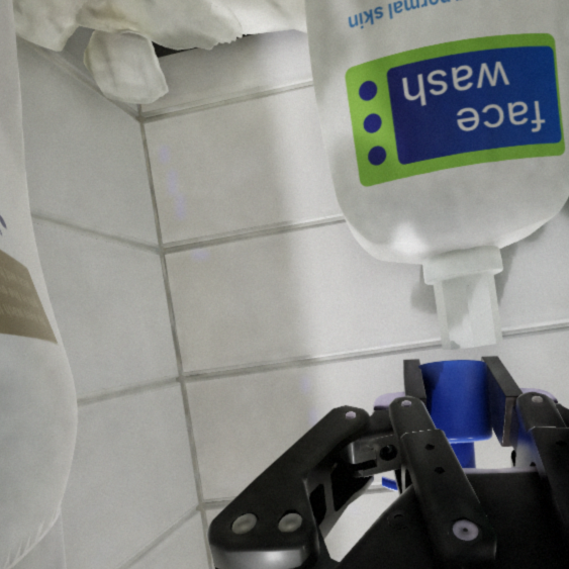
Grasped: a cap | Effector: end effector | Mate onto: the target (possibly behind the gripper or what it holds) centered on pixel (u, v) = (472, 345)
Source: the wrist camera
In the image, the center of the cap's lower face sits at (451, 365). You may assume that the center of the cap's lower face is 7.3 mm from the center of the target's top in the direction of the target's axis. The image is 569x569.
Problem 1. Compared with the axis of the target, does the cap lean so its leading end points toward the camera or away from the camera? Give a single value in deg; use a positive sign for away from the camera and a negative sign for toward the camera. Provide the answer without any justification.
14.1
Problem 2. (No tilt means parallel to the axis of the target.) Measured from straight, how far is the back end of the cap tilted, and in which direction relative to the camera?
14.1°, toward the camera
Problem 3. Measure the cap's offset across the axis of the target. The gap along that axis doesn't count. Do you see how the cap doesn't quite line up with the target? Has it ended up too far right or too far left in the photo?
It's ended up too far left.
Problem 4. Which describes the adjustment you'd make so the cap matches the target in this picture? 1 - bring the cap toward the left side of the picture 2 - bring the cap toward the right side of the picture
2
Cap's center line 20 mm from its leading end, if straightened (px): (457, 411)
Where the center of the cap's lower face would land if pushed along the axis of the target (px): (448, 348)
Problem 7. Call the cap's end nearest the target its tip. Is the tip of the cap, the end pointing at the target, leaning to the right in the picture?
Yes
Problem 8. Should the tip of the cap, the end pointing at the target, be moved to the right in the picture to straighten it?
No
